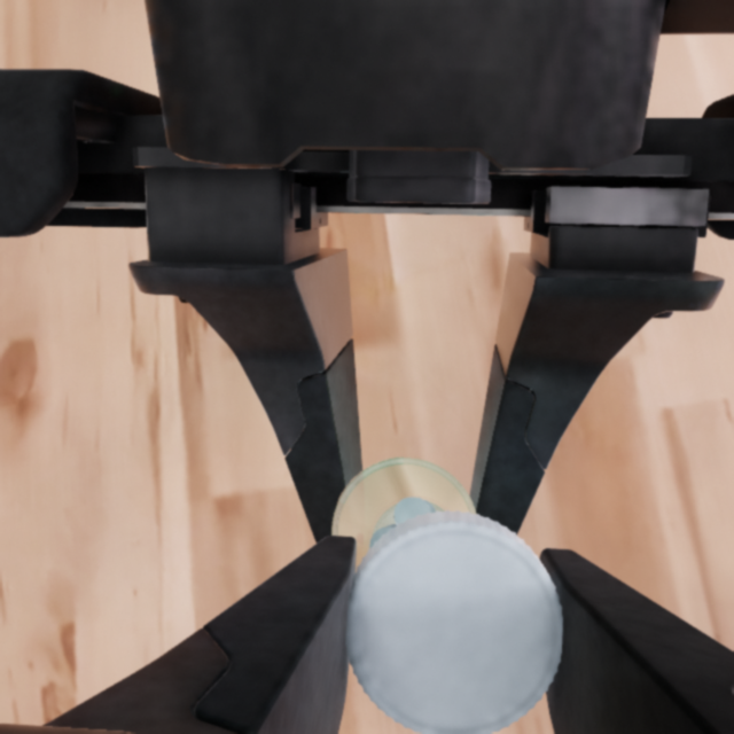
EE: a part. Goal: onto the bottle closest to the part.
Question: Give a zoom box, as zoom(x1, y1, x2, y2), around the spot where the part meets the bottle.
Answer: zoom(270, 324, 680, 734)
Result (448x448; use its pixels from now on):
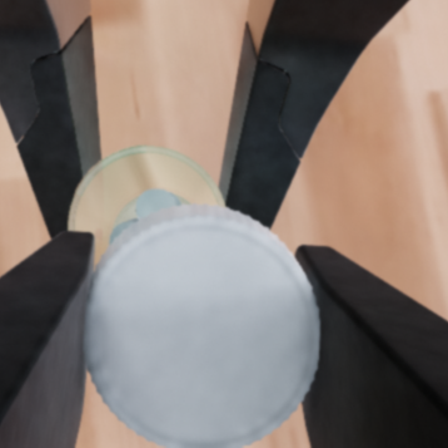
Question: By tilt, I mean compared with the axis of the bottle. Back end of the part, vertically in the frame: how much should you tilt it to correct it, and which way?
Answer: 16°, up
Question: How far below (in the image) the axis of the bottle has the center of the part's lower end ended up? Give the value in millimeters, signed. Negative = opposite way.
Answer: 11
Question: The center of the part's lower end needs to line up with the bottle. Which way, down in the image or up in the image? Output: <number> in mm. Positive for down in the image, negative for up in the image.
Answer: -11
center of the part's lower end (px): (197, 315)
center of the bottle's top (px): (147, 226)
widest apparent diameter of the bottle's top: 166 px
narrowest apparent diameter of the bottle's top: 160 px
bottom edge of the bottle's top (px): (148, 311)
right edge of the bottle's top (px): (229, 225)
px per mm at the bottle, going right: 7.1
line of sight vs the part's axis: 19 deg
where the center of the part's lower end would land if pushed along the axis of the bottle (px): (194, 309)
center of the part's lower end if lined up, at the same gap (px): (142, 217)
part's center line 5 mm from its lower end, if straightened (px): (198, 317)
